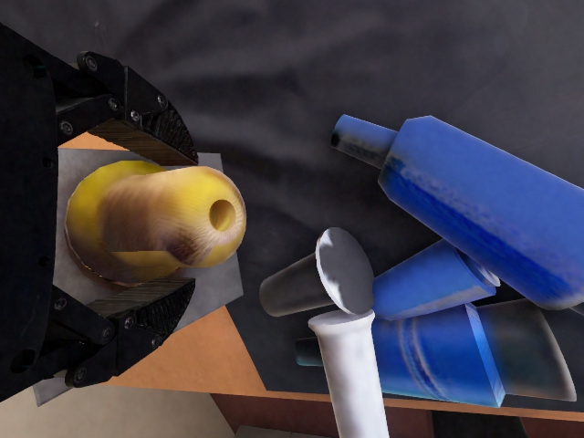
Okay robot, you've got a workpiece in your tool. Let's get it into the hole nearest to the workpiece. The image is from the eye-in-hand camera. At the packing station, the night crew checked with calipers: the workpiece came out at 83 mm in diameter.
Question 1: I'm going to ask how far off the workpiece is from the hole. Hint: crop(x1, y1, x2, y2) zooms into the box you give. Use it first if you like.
crop(0, 30, 300, 330)
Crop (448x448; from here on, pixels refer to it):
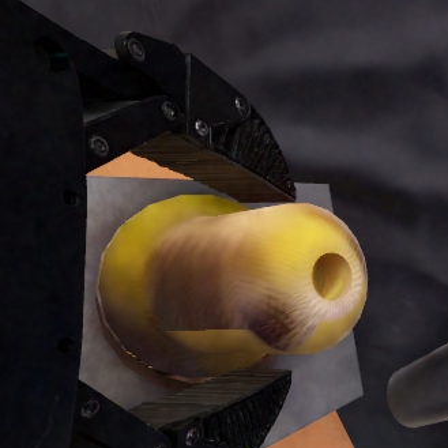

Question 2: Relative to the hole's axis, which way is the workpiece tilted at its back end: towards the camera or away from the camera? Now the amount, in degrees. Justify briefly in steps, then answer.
If it were straight, the workpiece would be seen about 23° from end-on
It's seen about 22° from end-on
Its back end leans 23 - 22 = 1° towards the camera, so its leading end points away from the camera
So: towards, 1°

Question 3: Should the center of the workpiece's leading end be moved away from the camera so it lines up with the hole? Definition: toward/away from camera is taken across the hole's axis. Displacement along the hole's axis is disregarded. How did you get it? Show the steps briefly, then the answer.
Leading end at (212, 285), hole at (217, 296)
Gap along the axis ≈ 11.3 mm
Pushed straight in, it lands at (202, 286)
Its miss has a component of 14.6 px towards the camera
Scale that way ≈ 2.16 px/mm
Offset = 14.6 / 2.16 = 6.8 mm
So: yes

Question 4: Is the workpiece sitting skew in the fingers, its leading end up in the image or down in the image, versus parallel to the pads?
down
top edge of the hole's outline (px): (211, 211)
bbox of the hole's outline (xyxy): [110, 211, 292, 382]
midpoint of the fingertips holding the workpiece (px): (276, 285)
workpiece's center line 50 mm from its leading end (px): (268, 281)
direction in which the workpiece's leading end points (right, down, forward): [-0.79, 0.04, 0.61]
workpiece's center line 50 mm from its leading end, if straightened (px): (270, 281)
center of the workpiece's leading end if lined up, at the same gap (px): (228, 295)
